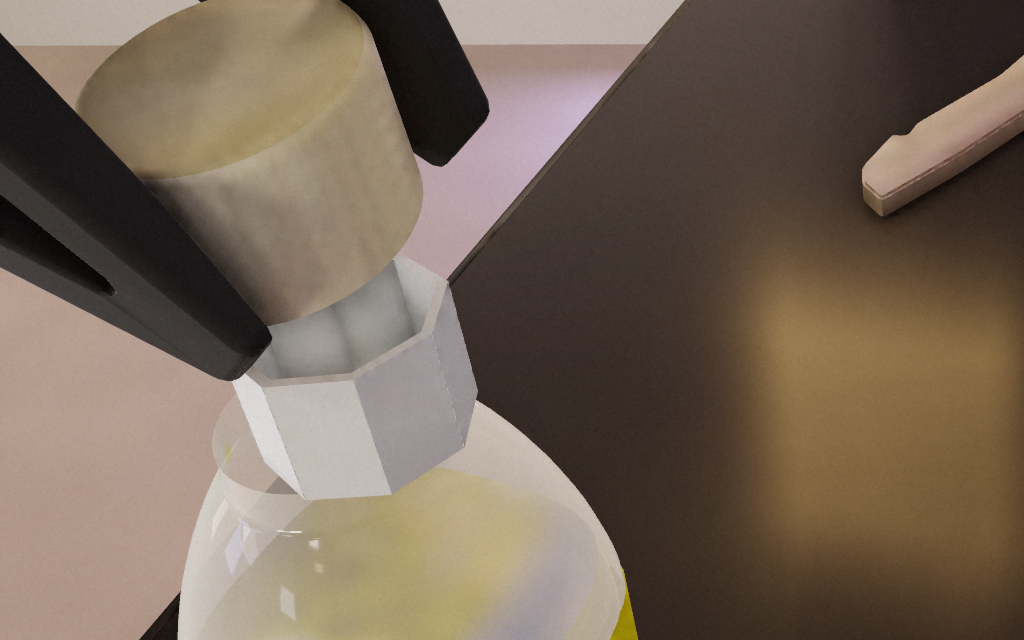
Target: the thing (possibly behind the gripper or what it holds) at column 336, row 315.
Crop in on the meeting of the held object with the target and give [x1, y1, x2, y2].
[40, 0, 630, 590]
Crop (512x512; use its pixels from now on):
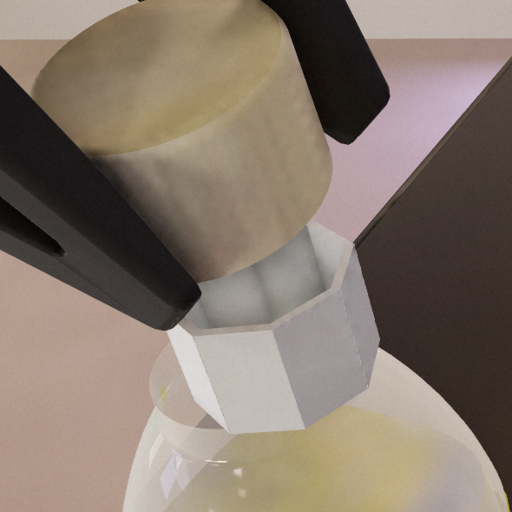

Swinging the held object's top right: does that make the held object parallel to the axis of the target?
yes

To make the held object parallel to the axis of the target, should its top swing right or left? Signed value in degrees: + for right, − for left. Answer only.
5

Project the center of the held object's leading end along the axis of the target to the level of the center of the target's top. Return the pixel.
(240, 277)

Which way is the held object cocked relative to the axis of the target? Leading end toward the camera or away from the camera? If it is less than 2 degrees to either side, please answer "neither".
away

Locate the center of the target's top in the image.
(257, 273)

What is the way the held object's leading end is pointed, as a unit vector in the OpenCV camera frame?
[0.22, 0.68, 0.70]

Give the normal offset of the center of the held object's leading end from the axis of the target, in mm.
2.3
